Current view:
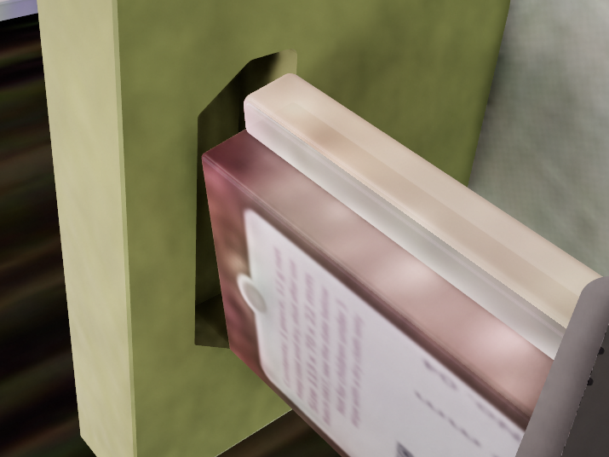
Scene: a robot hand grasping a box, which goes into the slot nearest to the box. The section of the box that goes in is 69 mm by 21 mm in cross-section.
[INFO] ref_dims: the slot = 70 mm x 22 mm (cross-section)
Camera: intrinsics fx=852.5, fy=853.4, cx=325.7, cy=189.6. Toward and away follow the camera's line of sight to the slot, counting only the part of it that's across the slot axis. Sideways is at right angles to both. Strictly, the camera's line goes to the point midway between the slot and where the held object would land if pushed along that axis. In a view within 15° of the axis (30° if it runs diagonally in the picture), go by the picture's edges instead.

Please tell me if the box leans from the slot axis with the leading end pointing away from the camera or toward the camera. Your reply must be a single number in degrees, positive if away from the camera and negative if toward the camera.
-3
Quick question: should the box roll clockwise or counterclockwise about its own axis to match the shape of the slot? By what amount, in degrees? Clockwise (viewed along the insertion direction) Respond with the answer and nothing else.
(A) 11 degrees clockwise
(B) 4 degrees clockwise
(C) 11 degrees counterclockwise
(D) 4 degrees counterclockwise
A
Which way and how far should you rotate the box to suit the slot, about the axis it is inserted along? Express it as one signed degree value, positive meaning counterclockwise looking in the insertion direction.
-11°
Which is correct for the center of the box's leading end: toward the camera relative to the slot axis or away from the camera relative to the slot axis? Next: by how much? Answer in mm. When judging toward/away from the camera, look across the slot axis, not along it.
0 mm
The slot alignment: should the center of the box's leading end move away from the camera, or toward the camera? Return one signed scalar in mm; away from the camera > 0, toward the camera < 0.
0
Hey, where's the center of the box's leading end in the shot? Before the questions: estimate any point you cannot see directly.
[258, 234]
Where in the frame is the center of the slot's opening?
[242, 221]
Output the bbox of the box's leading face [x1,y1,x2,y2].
[201, 71, 302, 347]
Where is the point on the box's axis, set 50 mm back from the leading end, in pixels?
[458, 399]
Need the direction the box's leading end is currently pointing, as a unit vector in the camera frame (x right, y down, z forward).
[-0.69, -0.50, 0.53]
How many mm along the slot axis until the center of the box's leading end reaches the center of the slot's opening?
5 mm
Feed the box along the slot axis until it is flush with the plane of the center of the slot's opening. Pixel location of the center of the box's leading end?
[241, 220]
